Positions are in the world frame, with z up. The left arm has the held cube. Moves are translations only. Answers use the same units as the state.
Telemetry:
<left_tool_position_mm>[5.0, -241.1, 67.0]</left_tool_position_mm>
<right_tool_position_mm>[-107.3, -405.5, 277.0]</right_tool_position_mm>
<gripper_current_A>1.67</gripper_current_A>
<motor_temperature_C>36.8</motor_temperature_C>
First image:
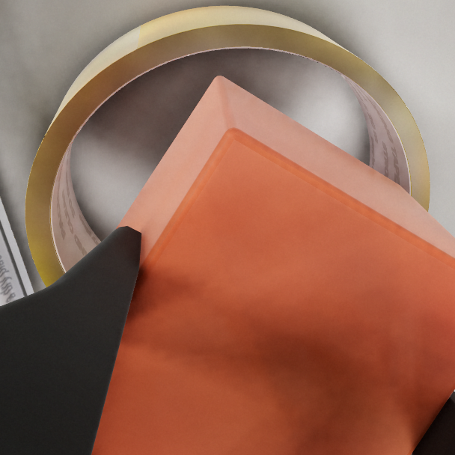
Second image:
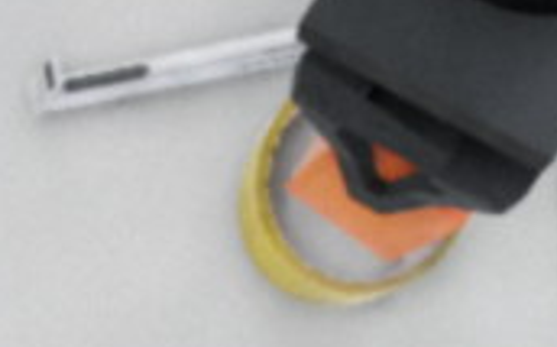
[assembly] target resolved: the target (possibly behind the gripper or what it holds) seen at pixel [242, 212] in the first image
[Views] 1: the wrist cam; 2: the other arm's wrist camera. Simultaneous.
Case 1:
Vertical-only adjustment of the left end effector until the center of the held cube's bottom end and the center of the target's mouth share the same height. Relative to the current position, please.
[0.0, 0.0, -6.4]
